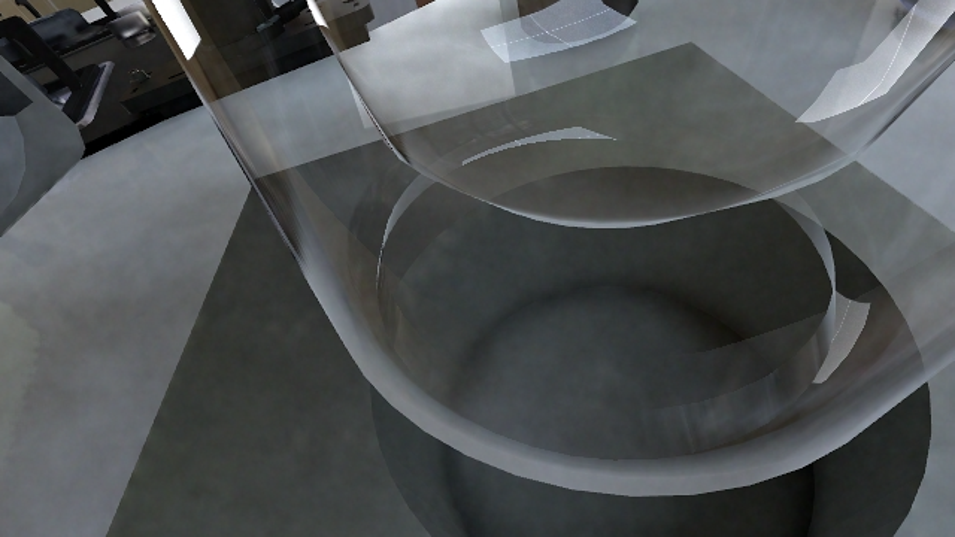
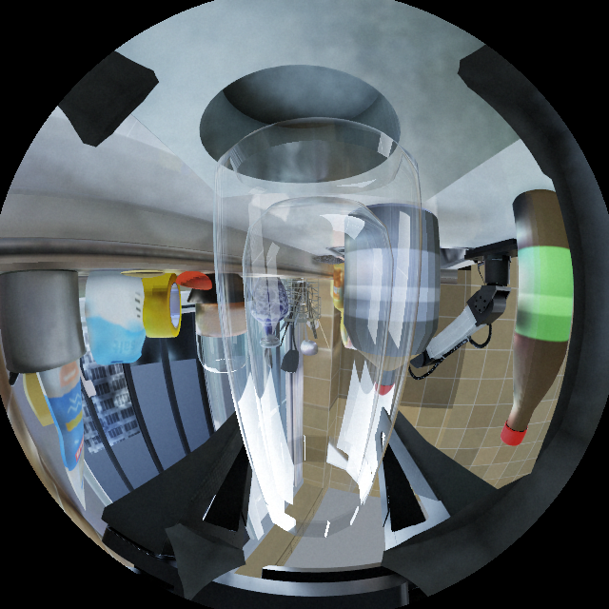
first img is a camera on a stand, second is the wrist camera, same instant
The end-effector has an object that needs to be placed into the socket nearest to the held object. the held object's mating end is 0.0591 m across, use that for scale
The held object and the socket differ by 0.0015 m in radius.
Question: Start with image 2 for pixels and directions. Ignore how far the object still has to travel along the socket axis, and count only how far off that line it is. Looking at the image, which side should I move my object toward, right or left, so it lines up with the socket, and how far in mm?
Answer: Left, 5.3 mm
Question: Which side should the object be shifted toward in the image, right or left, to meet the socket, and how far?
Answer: Left, 5.3 mm
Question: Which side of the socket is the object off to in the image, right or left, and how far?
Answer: Right, 5.3 mm
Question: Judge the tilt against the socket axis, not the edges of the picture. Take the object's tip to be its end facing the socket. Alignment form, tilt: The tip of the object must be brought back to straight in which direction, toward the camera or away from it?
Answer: The tip must be brought back 9° away from the camera.
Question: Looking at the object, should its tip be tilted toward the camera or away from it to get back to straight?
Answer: away
